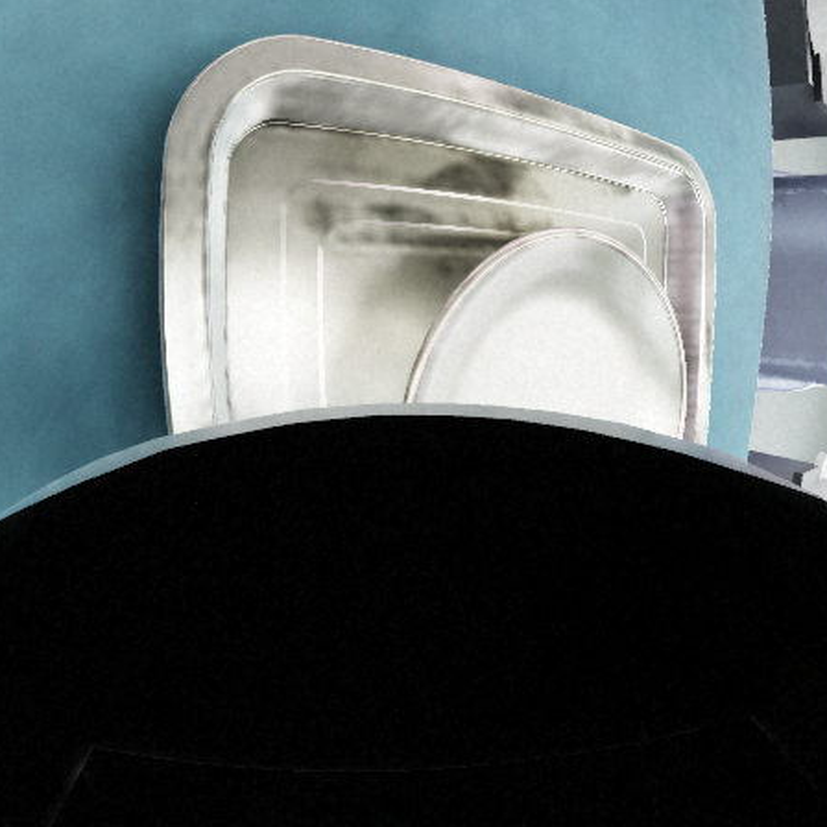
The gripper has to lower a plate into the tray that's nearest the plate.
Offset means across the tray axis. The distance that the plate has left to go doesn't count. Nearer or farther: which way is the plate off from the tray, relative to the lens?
Farther
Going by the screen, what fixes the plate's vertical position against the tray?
Bring it higher
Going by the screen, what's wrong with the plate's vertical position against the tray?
It's low
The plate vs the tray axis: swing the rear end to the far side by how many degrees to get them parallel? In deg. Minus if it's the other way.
0.6
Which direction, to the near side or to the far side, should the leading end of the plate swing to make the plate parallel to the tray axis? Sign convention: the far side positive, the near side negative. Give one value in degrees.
-0.6
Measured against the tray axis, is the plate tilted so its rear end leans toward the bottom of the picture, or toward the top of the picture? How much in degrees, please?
Down, 0.6 degrees
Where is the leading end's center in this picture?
(548, 425)
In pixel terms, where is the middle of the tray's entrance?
(542, 346)
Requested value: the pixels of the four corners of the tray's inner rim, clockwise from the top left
(220, 61), (705, 180), (692, 489), (251, 651)
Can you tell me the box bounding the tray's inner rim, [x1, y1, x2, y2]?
[220, 61, 705, 651]
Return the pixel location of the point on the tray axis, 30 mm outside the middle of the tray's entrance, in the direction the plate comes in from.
(608, 354)
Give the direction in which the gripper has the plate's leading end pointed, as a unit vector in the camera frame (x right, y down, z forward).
[-0.66, -0.15, 0.73]
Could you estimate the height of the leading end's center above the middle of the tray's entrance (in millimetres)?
4 mm
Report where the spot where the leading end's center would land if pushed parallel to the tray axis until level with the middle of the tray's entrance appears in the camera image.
(539, 423)
